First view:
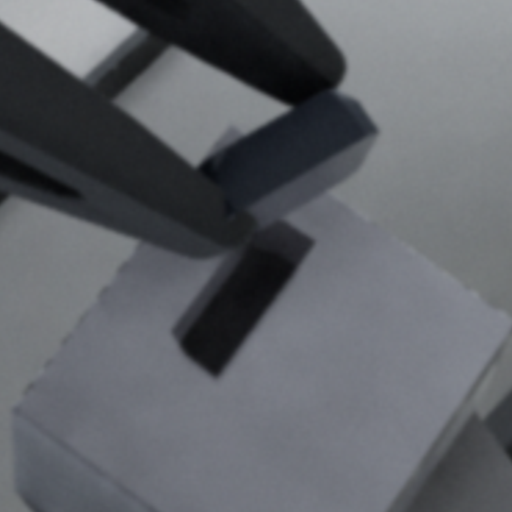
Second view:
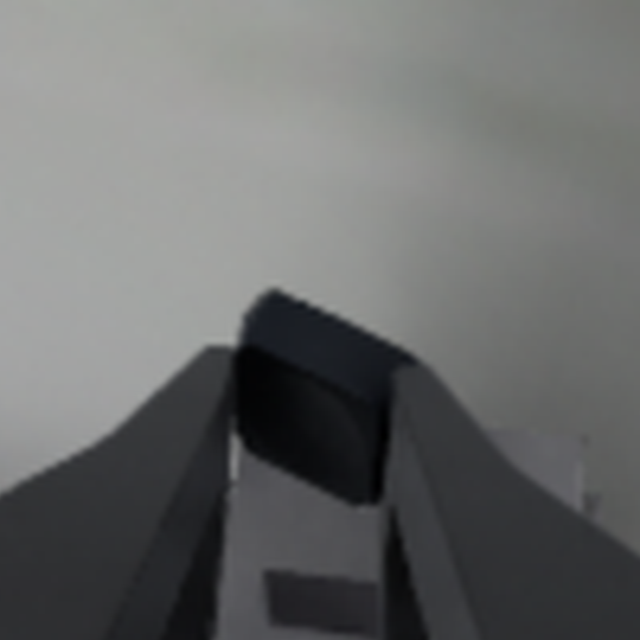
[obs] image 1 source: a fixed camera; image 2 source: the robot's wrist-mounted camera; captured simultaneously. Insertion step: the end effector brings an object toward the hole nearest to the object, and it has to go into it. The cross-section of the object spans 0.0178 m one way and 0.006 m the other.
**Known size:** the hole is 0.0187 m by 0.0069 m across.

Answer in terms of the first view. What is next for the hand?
Tilt the object's rear end 3 degrees left and 6 degrees away from the camera, pivoting on its leading end. Twist it 23 degrees counterclockwise, as seen from its rear end. Move the object 1.8 mm toward the camera. Then push it straight in.

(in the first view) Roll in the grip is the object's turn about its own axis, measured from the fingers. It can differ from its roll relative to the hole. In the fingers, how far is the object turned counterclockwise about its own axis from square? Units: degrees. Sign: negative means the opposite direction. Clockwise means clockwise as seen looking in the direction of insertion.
-29
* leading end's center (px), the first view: [265, 192]
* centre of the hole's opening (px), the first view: [240, 290]
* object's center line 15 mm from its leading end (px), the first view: [281, 156]
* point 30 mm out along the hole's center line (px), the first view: [260, 198]
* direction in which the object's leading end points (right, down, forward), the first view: [-0.11, 0.34, 0.93]
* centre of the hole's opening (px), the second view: [342, 605]
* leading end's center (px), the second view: [315, 468]
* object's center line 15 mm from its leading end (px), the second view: [323, 366]
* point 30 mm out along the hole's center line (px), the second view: [333, 448]
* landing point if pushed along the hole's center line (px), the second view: [325, 607]
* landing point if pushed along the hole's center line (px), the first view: [247, 275]
